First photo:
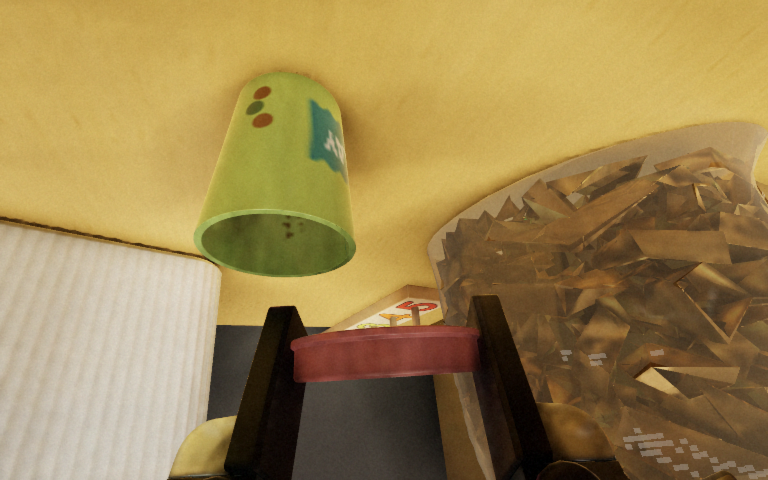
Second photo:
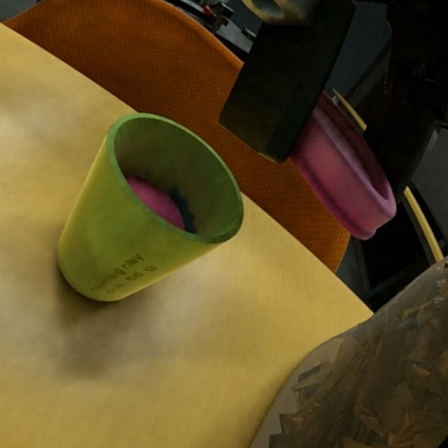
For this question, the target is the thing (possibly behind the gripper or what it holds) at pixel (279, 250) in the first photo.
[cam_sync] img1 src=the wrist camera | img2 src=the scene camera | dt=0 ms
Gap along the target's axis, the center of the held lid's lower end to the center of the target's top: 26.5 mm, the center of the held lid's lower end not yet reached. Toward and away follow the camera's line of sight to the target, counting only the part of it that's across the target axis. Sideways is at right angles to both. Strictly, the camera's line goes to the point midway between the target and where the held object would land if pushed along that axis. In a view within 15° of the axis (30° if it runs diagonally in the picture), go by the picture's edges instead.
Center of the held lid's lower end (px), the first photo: (385, 338)
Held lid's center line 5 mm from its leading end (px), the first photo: (386, 358)
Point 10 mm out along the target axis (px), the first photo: (276, 282)
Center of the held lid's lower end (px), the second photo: (324, 157)
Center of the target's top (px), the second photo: (182, 169)
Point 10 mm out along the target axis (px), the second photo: (204, 144)
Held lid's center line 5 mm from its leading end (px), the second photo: (337, 145)
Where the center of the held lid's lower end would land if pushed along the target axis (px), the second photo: (260, 214)
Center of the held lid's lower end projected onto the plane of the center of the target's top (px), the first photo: (379, 249)
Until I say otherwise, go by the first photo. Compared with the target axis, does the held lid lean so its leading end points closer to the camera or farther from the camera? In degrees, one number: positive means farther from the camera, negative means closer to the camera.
-5
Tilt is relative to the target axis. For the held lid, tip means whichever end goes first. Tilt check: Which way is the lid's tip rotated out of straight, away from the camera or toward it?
The tip is rotated 5° toward the camera.
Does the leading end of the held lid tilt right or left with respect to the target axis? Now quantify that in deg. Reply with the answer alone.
1 degree left
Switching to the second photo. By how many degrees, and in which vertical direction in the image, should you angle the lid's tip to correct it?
3° down
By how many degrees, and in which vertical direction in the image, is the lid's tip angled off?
3° up
